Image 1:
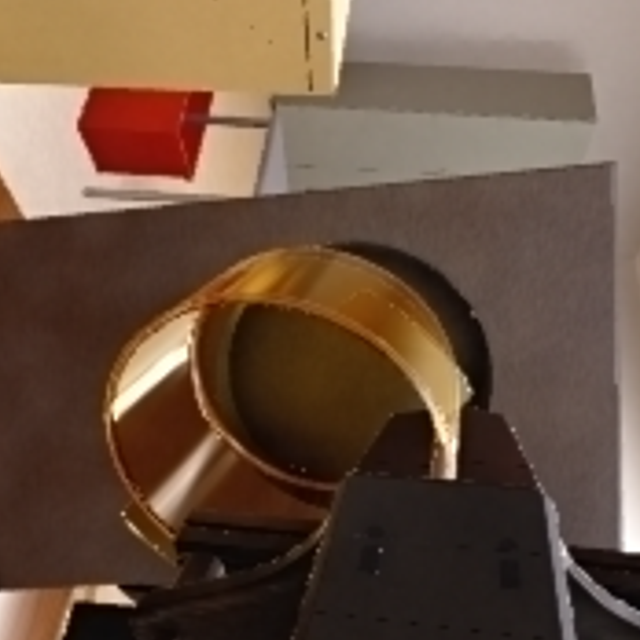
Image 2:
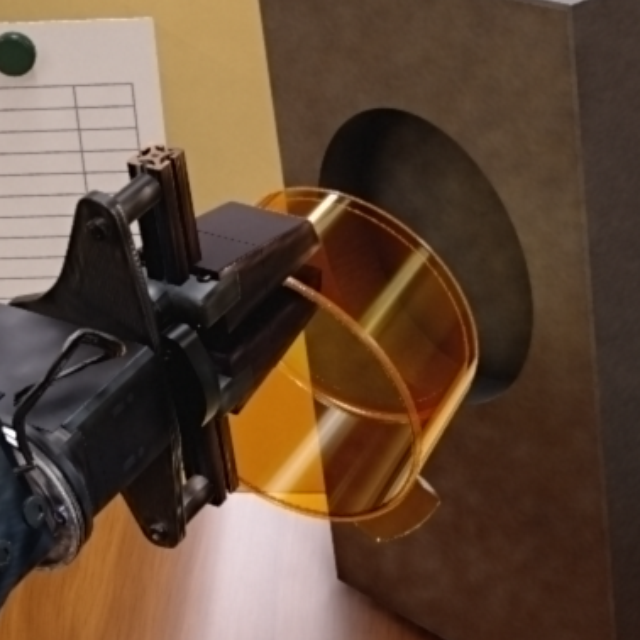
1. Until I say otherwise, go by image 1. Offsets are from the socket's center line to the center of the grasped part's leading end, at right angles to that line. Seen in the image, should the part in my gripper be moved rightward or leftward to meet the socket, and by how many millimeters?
Rightward, 8.1 mm
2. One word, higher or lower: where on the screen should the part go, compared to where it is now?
lower
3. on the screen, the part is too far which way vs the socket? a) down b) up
b
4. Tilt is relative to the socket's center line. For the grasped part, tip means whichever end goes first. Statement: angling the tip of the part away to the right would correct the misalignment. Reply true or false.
false
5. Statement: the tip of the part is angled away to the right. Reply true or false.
true
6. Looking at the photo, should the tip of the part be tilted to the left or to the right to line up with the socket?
To the left.
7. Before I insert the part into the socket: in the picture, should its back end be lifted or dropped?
Lifted
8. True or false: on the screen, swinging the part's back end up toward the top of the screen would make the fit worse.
False
